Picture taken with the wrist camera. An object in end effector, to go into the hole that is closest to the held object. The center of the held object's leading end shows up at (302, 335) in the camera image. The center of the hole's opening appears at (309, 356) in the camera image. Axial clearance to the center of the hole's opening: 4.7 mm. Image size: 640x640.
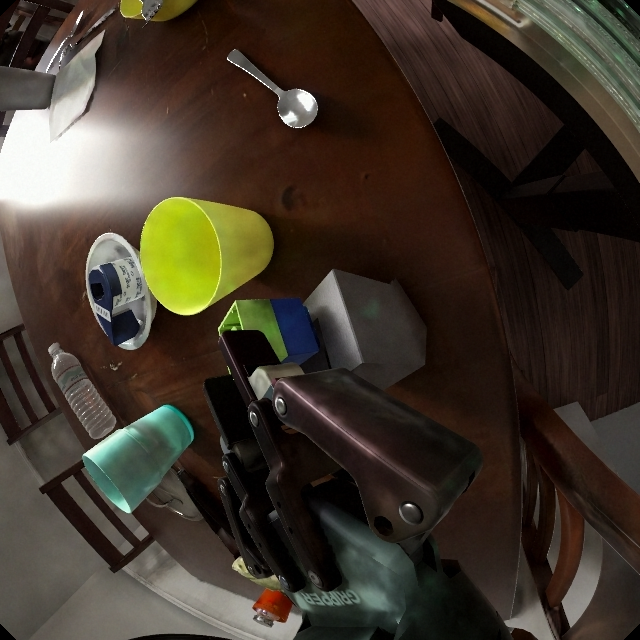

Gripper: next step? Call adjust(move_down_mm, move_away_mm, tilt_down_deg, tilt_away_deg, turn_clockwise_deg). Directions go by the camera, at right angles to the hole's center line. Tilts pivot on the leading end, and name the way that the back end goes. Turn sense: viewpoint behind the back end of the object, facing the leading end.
adjust(11.9, -2.1, -11, 4, -5)

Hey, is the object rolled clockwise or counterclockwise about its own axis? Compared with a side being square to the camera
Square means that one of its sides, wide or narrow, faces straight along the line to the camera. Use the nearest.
Counterclockwise

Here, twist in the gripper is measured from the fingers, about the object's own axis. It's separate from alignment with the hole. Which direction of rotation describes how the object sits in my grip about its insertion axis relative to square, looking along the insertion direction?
Clockwise

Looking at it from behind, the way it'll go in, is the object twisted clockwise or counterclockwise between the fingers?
clockwise

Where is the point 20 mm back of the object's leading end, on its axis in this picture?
(272, 338)

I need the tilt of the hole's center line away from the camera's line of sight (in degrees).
57 degrees

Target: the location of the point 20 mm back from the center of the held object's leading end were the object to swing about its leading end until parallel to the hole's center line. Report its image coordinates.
(270, 331)

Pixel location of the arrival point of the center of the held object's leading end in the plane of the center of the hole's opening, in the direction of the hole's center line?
(308, 335)

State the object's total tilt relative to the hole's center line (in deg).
12 degrees
